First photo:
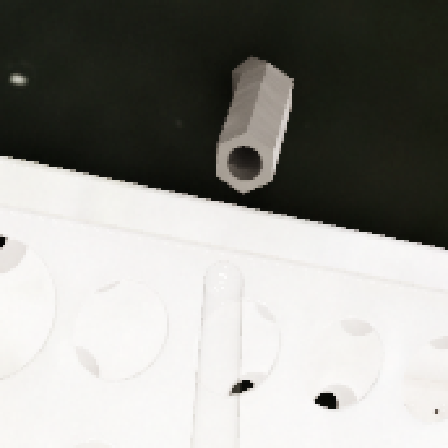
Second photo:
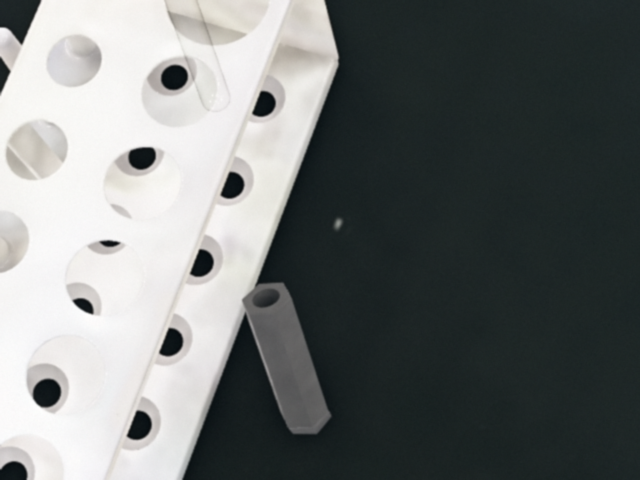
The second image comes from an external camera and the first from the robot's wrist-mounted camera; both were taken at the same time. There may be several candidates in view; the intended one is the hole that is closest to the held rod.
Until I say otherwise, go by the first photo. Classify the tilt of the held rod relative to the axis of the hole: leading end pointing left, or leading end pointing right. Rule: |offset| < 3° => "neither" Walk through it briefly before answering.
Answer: Leading end at [224, 274]
50 mm back along its center line: [217, 401]
If it were straight, that would be at [187, 404]
The difference has a component of 27.6 px right
At about 5.85 px/mm, that's 27.6 / 5.85 = 4.7 mm
Its back end leans asin(4.7 / 50) = 5° that way, so its leading end points left
So: Left
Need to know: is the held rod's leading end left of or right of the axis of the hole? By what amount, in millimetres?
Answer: 2.3 mm right
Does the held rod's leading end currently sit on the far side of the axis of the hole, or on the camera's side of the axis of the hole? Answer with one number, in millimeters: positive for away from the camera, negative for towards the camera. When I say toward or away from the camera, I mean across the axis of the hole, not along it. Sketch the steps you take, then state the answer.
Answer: The first photo: leading end at [224, 274], hole at [244, 163]
The second photo: leading end at [218, 107], hole at [266, 298]
Let g be the gap along the axis, d the offset away from the first photo's camera, and s the offset to the right in the first photo
s ≈ 2.3 mm
In the first photo it looks 21.4 mm out along the axis: 0.4 g + 0.92 d - 0.01 s = 21.4
In the second photo it looks 51.9 mm out along the axis: 0.79 g + 0.36 d - 0.5 s = 51.9
Solving: g = 70.5 mm, d = -7.4 mm
So: -7.4
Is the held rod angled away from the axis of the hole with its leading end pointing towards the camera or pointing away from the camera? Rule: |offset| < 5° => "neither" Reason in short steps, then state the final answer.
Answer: Leading end at [224, 274]
50 mm back along its center line: [217, 401]
If it were straight, that would be at [187, 404]
The difference has a component of 10.2 px towards the camera
At about 4.97 px/mm, that's 10.2 / 4.97 = 2.1 mm
Its back end leans asin(2.1 / 50) = 2° that way, so its leading end points away from the camera
So: neither
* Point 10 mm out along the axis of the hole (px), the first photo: [239, 180]
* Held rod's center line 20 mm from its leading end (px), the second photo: [197, 47]
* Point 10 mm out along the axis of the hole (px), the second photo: [257, 272]
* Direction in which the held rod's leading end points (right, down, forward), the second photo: [0.23, 0.70, 0.67]
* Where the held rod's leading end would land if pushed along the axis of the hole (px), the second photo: [284, 305]
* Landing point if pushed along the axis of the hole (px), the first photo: [262, 138]
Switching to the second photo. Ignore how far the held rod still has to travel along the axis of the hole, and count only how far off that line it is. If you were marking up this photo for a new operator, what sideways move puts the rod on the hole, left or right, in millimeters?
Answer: Left, 4.4 mm
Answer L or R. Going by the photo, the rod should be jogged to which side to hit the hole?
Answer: L
